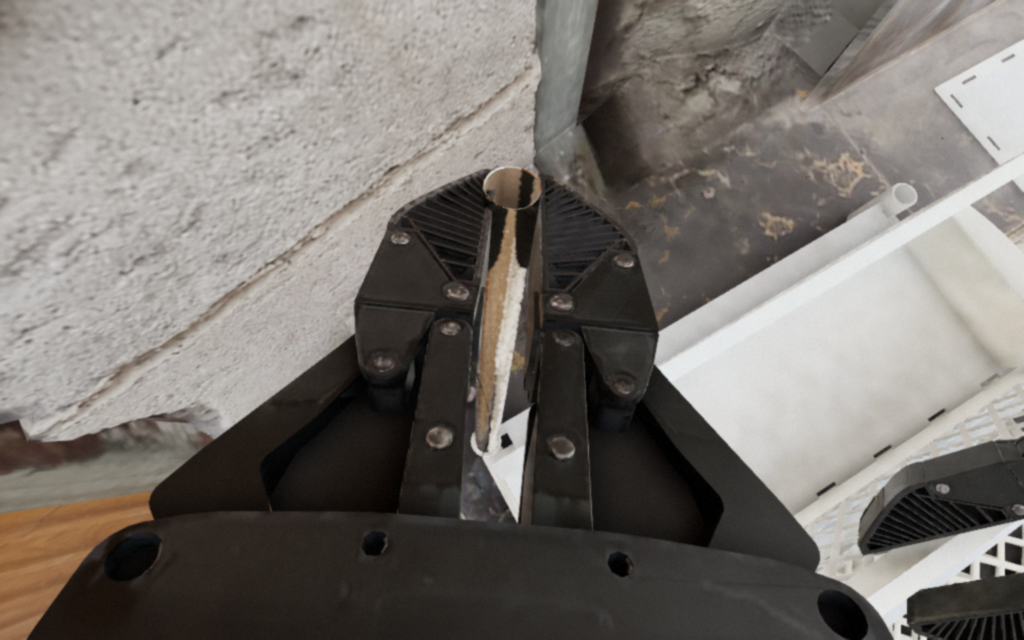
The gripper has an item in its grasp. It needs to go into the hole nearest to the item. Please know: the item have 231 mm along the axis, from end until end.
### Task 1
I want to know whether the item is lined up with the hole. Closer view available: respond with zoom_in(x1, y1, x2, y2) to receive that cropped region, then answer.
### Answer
zoom_in(440, 380, 540, 480)
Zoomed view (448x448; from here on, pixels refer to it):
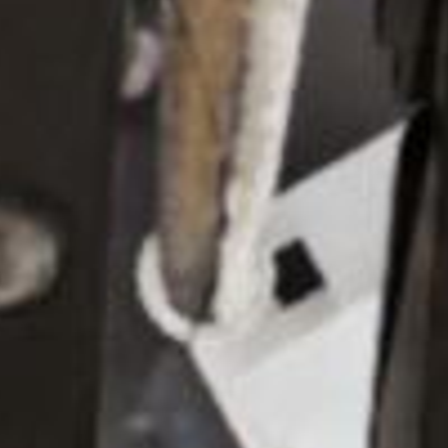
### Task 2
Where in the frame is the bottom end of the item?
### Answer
[206, 270]
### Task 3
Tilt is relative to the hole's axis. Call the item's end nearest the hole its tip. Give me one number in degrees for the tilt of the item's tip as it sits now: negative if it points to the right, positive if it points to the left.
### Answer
+2°
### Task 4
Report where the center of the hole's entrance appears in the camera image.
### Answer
[206, 273]
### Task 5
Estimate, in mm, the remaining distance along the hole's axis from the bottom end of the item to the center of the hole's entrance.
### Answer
Hard to tell when looking along the axis: roughly 0 to 15 mm. A side view would help.
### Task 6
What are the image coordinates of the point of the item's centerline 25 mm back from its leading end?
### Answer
[212, 218]
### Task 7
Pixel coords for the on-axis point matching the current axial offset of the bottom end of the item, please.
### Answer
[205, 273]
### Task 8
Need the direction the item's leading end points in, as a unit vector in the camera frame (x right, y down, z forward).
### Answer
[-0.07, 0.50, 0.87]
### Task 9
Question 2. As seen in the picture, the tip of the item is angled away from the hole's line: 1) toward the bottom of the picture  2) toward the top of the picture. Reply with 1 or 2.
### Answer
1
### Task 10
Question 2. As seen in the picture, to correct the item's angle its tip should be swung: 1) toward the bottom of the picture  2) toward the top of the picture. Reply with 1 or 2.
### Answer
2
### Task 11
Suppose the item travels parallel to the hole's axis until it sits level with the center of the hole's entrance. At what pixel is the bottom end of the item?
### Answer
[207, 271]
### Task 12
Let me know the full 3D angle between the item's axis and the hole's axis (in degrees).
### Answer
16
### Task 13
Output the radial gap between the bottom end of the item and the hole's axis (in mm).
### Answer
0.4
